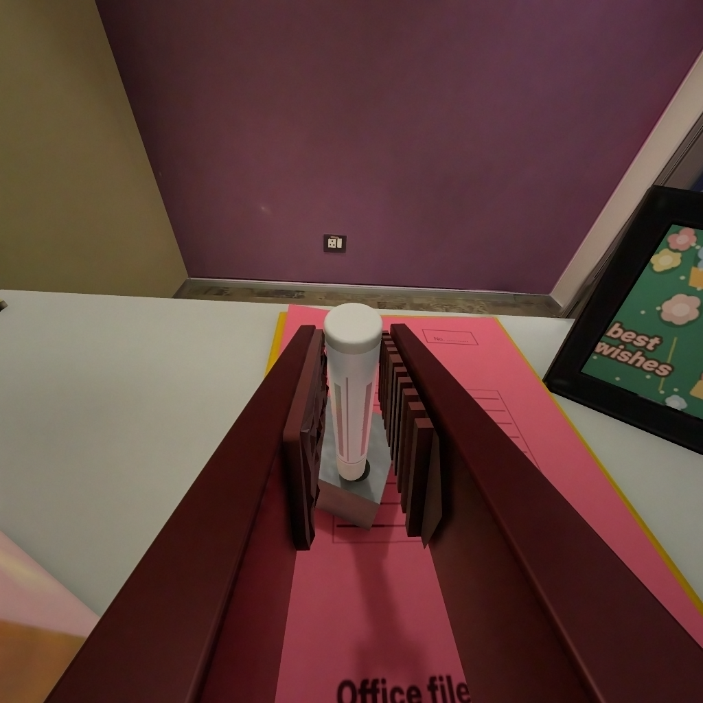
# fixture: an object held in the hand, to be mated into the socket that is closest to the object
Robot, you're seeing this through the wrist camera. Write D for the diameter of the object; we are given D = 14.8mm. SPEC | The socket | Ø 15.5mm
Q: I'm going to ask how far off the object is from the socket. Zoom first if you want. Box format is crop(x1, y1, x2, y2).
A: crop(290, 350, 440, 500)
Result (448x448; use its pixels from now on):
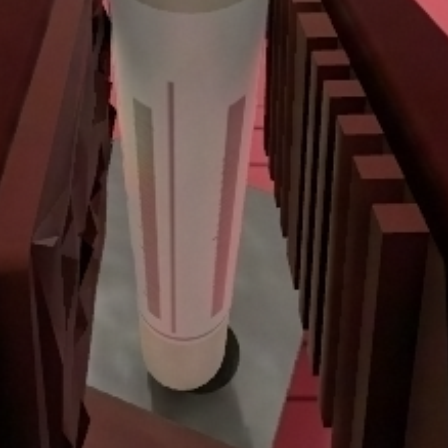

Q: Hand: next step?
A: Swing the object's top 3° to the right and 8° further from the camera, pivoting on its bottom. Shift the object 2.6 mm to the right and 2.2 mm further from the camera. Then slide it straight in.

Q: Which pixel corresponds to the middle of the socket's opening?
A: (197, 350)

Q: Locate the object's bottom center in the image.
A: (183, 347)

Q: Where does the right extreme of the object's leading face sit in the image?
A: (224, 356)

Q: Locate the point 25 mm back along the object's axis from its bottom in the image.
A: (184, 293)

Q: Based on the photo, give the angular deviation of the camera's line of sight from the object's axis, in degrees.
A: 18

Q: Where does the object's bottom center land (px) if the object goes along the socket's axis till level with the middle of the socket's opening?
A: (181, 359)

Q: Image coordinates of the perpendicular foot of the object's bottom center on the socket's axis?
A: (200, 339)
